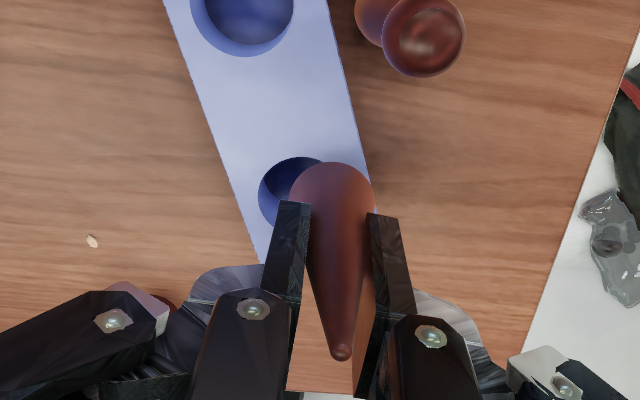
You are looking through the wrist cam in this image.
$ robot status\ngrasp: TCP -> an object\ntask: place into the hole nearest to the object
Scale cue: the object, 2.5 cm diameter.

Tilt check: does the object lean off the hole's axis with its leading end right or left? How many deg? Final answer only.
right, 1°
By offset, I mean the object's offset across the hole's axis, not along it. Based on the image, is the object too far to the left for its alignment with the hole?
No
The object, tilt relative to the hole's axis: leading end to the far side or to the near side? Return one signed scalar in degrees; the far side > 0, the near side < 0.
9
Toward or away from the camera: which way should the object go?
Away from the camera
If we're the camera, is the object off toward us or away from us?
toward us
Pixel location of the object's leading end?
(331, 204)
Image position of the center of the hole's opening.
(301, 198)
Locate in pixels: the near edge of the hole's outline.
(298, 156)
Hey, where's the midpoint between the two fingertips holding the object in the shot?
(331, 242)
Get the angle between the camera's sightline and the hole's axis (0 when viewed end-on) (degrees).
25°
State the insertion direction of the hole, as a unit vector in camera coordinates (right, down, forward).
[-0.03, -0.43, 0.90]
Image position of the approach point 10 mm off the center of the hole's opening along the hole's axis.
(301, 212)
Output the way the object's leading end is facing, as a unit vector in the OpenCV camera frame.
[0.00, -0.28, 0.96]
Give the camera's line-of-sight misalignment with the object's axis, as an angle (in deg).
17°
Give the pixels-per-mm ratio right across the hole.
3.3
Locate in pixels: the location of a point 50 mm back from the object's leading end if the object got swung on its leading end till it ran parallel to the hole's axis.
(344, 314)
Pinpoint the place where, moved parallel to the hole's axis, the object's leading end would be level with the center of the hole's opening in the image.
(330, 192)
